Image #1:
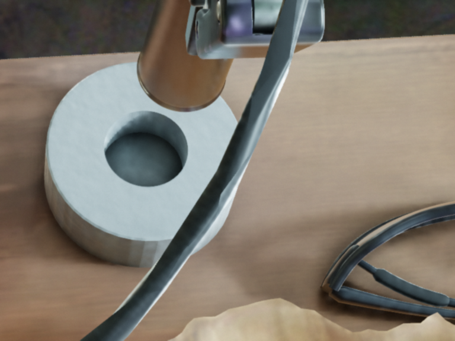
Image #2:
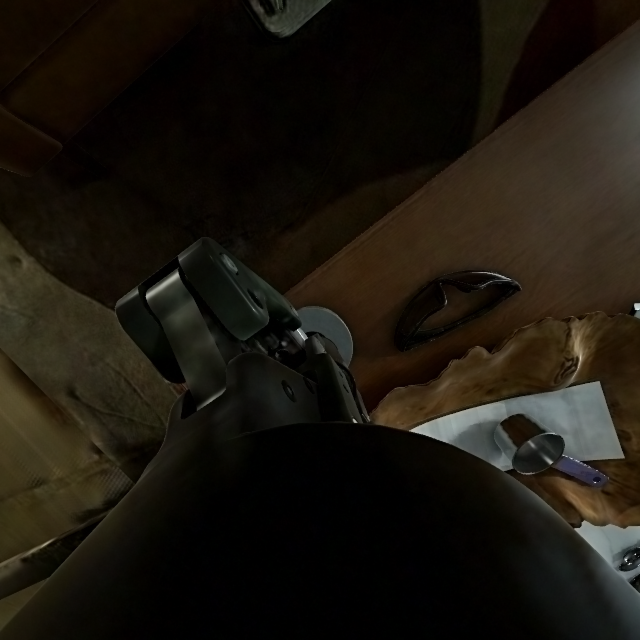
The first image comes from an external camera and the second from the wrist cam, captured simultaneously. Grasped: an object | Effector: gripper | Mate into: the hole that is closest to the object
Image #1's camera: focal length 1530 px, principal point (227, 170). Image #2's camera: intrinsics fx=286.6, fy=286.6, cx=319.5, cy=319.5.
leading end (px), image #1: (181, 72)
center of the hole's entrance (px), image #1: (146, 148)
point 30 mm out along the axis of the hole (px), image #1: (153, 114)
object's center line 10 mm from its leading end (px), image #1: (185, 59)
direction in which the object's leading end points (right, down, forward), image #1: [-0.19, 0.42, 0.89]
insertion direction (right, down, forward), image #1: [-0.13, 0.42, 0.90]
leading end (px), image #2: (317, 357)
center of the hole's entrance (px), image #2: (312, 348)
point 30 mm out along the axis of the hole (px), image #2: (311, 355)
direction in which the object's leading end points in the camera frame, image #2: [-0.05, -0.08, 1.00]
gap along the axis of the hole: 59.9 mm
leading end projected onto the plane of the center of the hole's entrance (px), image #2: (318, 342)
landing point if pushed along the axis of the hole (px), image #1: (165, 143)

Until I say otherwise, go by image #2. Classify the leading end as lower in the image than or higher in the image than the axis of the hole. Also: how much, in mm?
5.9 mm higher

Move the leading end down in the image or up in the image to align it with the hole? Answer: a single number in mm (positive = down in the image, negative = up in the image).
+5.9

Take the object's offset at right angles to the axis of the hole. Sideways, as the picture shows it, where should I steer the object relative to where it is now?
Further left

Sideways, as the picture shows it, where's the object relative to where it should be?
Too far right

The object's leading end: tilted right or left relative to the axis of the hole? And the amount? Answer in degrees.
3 deg left

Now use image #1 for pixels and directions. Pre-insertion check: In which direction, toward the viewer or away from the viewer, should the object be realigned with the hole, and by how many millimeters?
Toward the viewer, 3.8 mm

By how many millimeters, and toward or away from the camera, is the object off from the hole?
3.8 mm away from the camera.

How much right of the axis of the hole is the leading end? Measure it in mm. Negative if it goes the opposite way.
+7.0

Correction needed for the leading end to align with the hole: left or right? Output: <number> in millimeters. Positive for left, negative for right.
+7.0
